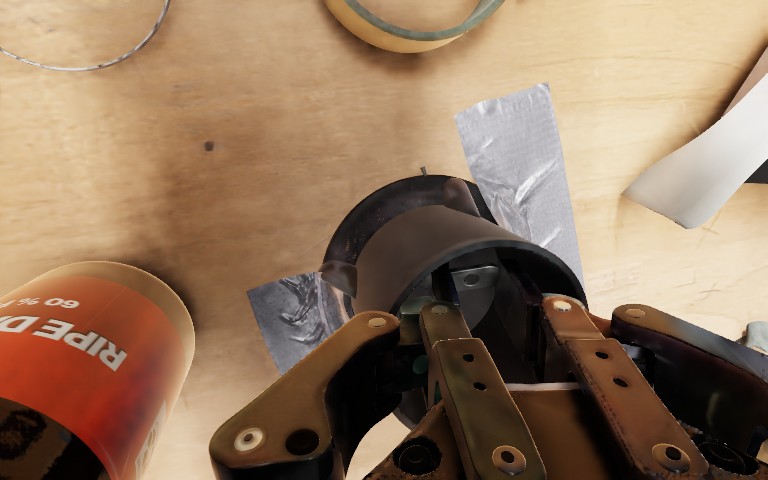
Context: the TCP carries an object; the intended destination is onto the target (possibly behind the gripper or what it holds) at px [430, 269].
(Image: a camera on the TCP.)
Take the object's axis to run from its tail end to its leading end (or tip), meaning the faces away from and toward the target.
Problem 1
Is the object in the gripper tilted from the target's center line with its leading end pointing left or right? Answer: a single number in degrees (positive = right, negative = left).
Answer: +12
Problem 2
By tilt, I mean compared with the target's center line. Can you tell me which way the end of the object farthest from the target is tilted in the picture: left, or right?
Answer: Left
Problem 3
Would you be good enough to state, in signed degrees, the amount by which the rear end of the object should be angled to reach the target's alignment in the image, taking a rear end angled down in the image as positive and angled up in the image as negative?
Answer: -14°
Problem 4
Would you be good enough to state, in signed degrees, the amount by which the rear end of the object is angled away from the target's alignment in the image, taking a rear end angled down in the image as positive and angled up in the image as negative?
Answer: +14°
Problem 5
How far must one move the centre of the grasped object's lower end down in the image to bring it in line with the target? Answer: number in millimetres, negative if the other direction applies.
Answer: +7.8
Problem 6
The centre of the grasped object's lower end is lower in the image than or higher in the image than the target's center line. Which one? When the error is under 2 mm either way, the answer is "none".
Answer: higher
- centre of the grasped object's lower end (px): (469, 275)
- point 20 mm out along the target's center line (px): (445, 283)
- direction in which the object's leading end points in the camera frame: [0.00, -0.47, 0.88]
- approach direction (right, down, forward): [-0.21, -0.24, 0.95]
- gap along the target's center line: 33.8 mm
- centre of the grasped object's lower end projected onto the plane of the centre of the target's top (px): (441, 252)
